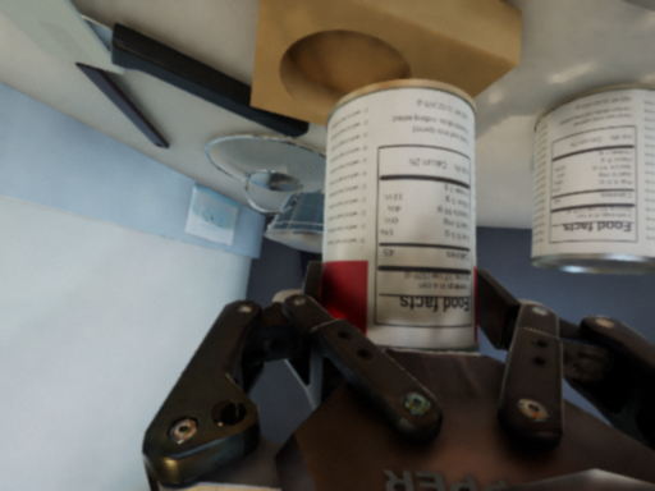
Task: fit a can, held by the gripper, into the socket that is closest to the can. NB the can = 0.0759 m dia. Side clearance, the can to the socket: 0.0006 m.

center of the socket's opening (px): (344, 84)
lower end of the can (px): (397, 124)
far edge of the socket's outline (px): (345, 119)
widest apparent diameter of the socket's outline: 134 px
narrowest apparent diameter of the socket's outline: 89 px
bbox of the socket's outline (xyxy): [279, 30, 412, 120]
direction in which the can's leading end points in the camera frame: [0.04, -0.99, 0.11]
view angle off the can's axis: 63°

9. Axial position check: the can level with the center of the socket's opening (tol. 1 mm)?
no
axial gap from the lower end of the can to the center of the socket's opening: 28.9 mm
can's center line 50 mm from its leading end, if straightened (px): (388, 215)
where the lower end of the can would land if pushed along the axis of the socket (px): (402, 75)

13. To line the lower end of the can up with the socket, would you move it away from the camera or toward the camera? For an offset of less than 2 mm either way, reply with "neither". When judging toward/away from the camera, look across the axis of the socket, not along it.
away

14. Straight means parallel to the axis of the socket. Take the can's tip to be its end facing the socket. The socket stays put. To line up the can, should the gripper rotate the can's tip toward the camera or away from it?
Rotate the tip 2° away from the camera.

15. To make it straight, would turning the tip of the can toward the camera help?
No
